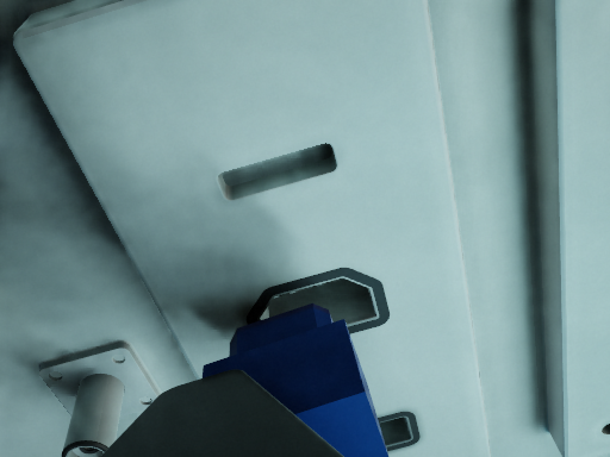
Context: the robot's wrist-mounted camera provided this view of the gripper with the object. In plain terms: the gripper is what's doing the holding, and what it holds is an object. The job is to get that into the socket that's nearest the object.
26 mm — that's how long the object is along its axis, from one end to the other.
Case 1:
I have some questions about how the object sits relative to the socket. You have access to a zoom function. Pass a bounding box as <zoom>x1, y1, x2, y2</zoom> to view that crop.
<zoom>180, 157, 480, 457</zoom>
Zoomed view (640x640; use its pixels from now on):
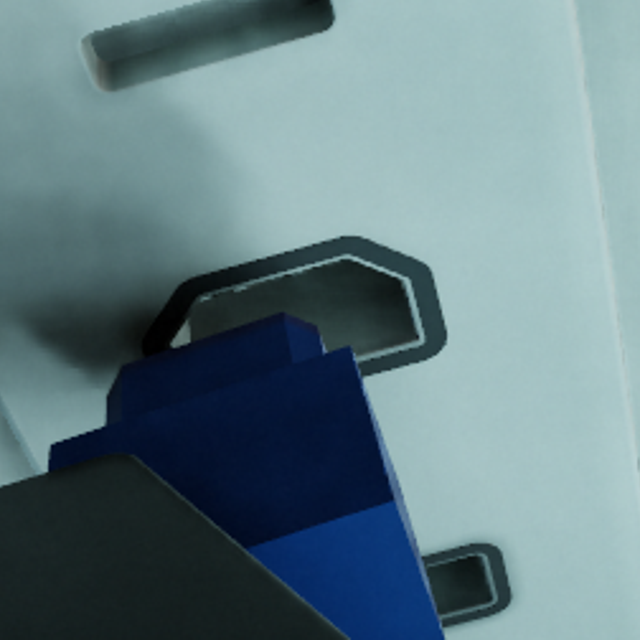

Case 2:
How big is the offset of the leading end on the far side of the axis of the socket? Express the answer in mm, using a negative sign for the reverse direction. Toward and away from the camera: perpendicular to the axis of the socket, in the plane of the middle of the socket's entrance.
0

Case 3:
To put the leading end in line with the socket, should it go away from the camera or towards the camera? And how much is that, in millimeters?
0 mm

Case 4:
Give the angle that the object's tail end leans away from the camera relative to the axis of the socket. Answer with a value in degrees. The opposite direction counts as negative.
-11.0

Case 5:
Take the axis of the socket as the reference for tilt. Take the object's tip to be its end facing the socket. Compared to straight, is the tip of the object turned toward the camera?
No

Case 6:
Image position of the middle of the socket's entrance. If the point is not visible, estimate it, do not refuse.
[290, 327]

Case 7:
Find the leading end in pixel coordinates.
[219, 381]

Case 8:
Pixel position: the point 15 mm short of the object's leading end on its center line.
[233, 510]

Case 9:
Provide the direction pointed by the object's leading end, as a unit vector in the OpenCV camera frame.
[-0.09, -0.40, 0.91]

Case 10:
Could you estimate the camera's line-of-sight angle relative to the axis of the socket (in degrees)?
42.6°

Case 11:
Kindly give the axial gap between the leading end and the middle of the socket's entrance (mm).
4 mm

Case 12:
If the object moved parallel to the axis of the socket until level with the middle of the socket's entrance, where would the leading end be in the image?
[215, 340]

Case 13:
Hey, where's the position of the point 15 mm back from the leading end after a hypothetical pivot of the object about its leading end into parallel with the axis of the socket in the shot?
[237, 542]
